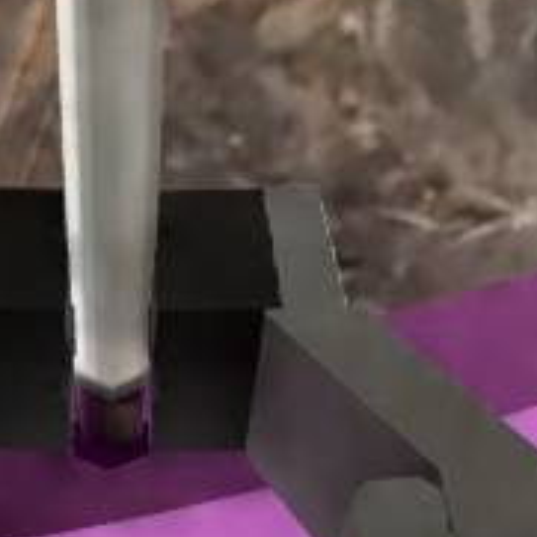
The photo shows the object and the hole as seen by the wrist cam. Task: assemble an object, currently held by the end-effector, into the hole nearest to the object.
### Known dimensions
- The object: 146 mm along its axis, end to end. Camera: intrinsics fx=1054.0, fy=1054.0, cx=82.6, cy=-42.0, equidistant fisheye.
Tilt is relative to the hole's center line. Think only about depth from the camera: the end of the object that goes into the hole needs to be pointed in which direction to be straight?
Toward the camera

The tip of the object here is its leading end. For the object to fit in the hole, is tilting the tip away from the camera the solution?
No
